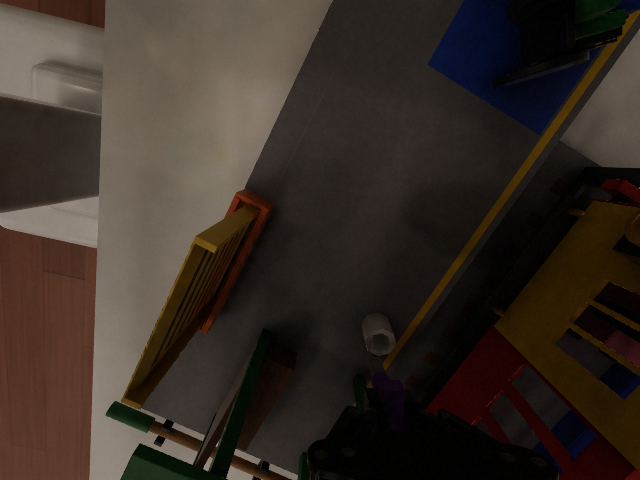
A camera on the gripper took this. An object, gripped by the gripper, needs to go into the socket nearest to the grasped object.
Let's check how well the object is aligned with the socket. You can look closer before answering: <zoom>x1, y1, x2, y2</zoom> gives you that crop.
<zoom>340, 330, 440, 430</zoom>
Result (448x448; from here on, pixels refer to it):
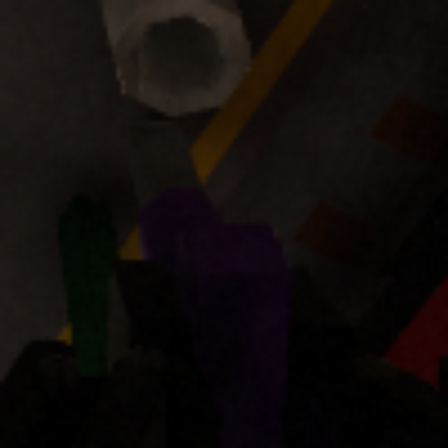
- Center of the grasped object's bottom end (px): (151, 138)
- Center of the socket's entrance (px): (182, 56)
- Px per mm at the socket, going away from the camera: 5.3
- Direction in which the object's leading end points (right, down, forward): [0.01, -0.14, 0.99]
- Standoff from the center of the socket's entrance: 7.9 mm
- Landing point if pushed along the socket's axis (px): (144, 107)
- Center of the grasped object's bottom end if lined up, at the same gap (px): (191, 86)
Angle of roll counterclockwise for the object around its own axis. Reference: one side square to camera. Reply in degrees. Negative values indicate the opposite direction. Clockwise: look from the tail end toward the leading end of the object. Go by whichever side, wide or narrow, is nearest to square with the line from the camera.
-18.1
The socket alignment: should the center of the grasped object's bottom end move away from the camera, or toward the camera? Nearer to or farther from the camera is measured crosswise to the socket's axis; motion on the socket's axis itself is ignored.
Toward
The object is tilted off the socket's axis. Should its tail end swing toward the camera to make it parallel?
No
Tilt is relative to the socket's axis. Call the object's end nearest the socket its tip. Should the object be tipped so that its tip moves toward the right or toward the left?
Its tip should move toward the right.
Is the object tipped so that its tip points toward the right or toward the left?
Its tip points toward the left.
